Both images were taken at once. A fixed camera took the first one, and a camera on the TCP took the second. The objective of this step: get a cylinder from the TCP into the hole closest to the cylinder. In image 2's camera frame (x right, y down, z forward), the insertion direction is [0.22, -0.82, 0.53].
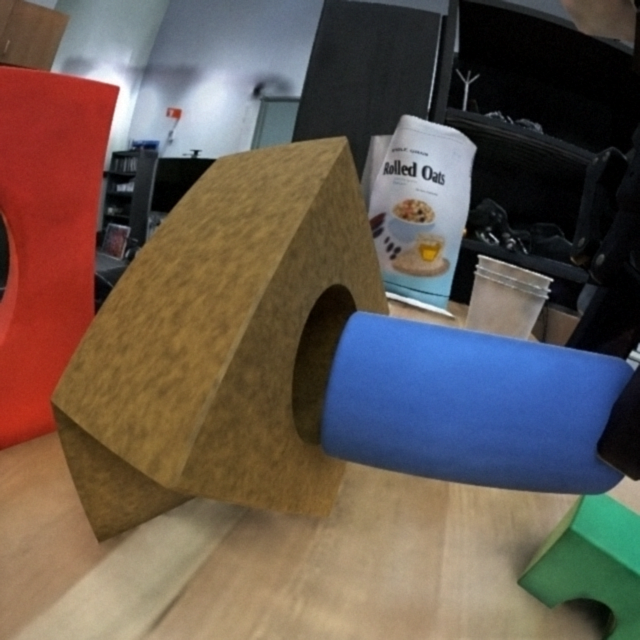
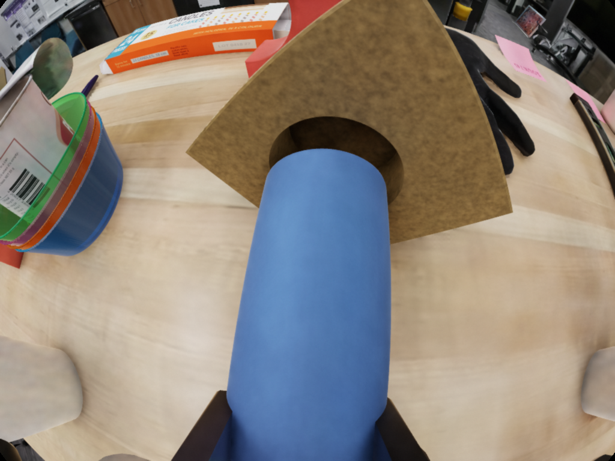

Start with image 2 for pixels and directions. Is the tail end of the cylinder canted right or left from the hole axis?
right
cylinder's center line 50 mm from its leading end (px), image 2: (311, 356)
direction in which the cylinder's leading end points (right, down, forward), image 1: [-0.95, -0.17, 0.27]
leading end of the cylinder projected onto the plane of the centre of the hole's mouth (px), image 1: (329, 381)
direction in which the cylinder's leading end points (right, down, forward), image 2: [0.10, -0.88, 0.46]
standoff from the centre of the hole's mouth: 3.8 mm
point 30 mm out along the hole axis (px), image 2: (315, 258)
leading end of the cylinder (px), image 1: (342, 383)
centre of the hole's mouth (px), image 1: (332, 366)
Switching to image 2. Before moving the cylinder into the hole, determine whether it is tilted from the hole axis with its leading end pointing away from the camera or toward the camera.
toward
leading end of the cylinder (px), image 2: (325, 190)
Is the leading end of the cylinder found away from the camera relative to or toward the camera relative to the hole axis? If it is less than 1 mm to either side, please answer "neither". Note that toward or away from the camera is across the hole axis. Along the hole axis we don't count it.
away
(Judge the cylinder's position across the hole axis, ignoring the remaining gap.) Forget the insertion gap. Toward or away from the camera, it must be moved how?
Toward the camera
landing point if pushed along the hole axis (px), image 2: (327, 181)
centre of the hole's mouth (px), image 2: (334, 175)
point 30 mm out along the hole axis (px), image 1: (446, 384)
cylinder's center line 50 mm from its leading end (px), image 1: (527, 416)
